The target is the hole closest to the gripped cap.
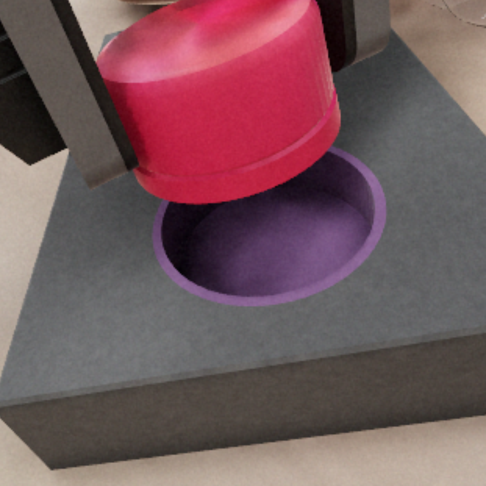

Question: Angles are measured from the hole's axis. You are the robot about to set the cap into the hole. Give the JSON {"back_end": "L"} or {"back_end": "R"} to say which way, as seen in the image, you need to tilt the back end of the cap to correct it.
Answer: {"back_end": "R"}
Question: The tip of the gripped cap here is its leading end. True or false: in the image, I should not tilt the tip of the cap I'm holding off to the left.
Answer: False
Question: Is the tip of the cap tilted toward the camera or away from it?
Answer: toward
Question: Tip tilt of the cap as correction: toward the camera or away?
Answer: As correction, the tip should be tilted 3° away from the camera.
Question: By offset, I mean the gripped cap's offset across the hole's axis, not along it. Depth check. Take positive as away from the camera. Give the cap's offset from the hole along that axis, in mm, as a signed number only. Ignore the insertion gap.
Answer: +1.7
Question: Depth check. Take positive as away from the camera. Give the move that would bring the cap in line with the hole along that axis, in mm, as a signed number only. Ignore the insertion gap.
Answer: -1.7
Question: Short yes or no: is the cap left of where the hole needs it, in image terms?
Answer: Yes
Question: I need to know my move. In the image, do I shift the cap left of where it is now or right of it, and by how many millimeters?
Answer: Right of it, 1.4 mm
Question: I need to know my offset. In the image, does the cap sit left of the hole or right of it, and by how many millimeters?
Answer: Left of it, 1.4 mm
